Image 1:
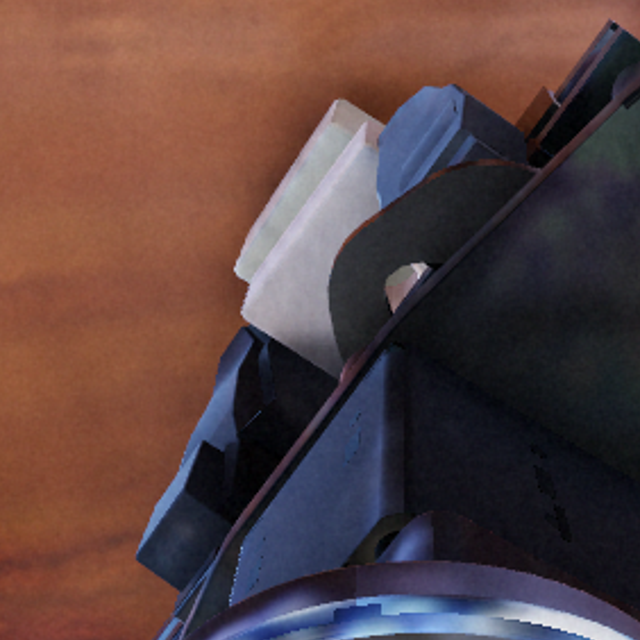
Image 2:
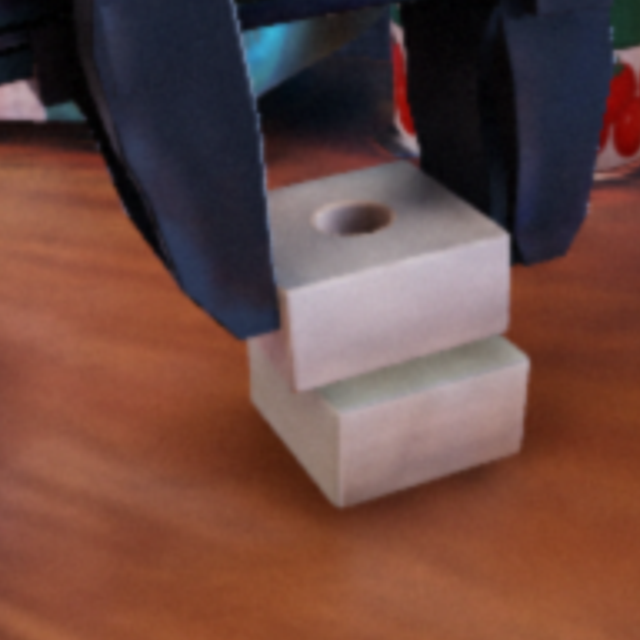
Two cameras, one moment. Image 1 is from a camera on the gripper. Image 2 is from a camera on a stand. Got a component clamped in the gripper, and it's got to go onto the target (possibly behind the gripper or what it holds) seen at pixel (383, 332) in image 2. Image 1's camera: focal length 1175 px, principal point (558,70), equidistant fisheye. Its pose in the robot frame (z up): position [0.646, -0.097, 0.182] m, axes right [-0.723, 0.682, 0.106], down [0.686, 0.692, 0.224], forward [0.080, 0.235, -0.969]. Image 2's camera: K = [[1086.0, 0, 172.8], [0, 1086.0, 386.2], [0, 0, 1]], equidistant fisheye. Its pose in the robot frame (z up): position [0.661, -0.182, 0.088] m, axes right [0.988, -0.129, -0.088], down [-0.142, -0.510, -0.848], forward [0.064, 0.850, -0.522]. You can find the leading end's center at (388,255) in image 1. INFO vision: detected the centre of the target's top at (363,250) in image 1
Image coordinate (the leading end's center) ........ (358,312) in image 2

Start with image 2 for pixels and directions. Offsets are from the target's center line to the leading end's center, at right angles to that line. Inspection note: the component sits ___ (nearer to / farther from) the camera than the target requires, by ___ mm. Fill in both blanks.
Farther from, 1.7 mm
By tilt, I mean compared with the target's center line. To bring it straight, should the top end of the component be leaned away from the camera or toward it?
Lean it 1.8 degrees away from the camera.
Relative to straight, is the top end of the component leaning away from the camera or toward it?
It leans 1.8 degrees toward the camera.
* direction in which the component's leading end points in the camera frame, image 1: [-0.13, -0.18, 0.98]
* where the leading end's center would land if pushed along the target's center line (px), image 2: (358,326)
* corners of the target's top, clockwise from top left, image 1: (331,118), (500,226), (394,372), (229,273)
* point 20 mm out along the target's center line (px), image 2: (383,197)
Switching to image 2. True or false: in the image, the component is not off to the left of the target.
False
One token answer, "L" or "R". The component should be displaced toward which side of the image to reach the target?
R
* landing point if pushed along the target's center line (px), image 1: (388,250)
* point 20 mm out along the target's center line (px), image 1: (355,305)
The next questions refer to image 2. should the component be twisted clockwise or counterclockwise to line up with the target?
counterclockwise
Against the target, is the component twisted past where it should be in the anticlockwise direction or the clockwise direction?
clockwise
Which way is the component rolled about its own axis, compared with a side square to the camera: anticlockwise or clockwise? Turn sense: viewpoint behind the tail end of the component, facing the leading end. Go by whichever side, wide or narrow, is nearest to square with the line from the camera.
anticlockwise
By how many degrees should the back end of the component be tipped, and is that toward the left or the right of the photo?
2.6°, toward the right.
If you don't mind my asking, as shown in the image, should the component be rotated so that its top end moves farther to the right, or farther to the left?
Its top end should move 2.6° farther to the right.
